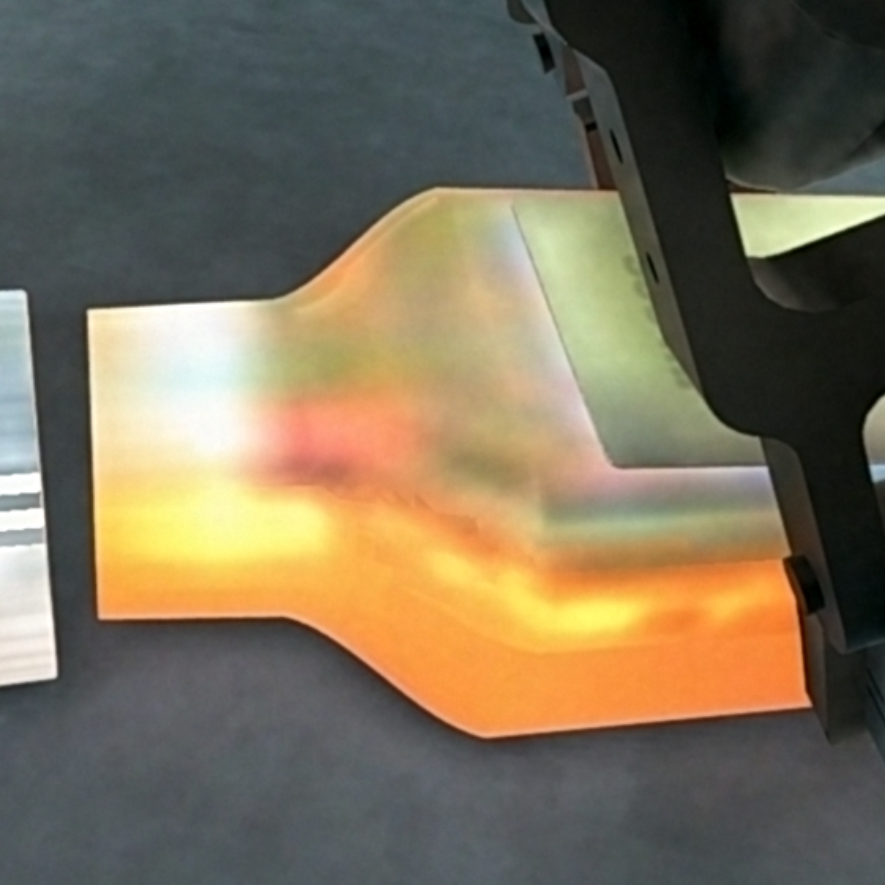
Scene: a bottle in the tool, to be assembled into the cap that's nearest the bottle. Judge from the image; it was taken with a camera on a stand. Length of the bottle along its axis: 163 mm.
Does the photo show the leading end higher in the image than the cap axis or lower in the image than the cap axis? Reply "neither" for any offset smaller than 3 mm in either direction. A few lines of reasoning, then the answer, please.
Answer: Leading end at [93, 464], cap at [40, 483]
Gap along the axis ≈ 5.6 mm
Pushed straight in, it lands at [39, 468]
Its miss has a component of 14.8 px up in the image
Scale that way ≈ 9.44 px/mm
Offset = 14.8 / 9.44 = 1.6 mm
Answer: neither

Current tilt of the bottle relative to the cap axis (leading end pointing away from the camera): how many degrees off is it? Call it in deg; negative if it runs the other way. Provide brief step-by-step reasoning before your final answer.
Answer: Leading end at [93, 464]
50 mm back along its center line: [529, 448]
If it were straight, that would be at [522, 430]
The difference has a component of 7.1 px closer to the camera
At about 3.39 px/mm, that's 7.1 / 3.39 = 2.1 mm
Its rear end leans asin(2.1 / 50) = 2° that way, so its leading end points farther from the camera
Answer: +2

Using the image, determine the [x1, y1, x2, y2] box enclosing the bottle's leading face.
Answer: [87, 310, 98, 618]

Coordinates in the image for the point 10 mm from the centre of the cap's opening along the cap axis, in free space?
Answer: [136, 475]
